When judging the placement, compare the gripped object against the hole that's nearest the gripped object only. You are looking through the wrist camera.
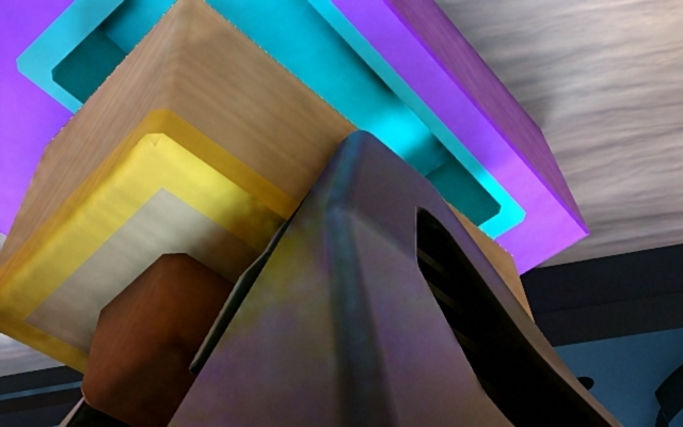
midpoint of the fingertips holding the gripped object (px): [302, 232]
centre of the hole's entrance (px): [295, 148]
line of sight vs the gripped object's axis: 38 degrees
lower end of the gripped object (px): [296, 205]
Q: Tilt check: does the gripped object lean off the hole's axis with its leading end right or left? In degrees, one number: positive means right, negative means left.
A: 1
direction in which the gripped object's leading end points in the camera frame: [-0.05, -0.63, 0.78]
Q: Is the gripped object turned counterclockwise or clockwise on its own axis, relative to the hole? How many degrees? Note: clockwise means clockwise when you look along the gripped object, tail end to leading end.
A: counterclockwise, 5 degrees
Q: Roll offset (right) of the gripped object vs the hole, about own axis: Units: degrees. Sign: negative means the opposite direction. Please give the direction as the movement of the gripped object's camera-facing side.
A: -5
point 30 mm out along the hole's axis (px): [299, 279]
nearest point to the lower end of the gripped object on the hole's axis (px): [297, 204]
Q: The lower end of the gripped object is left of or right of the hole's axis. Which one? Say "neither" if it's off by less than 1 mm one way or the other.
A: neither
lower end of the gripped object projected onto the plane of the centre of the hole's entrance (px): [295, 148]
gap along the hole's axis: 1.4 cm
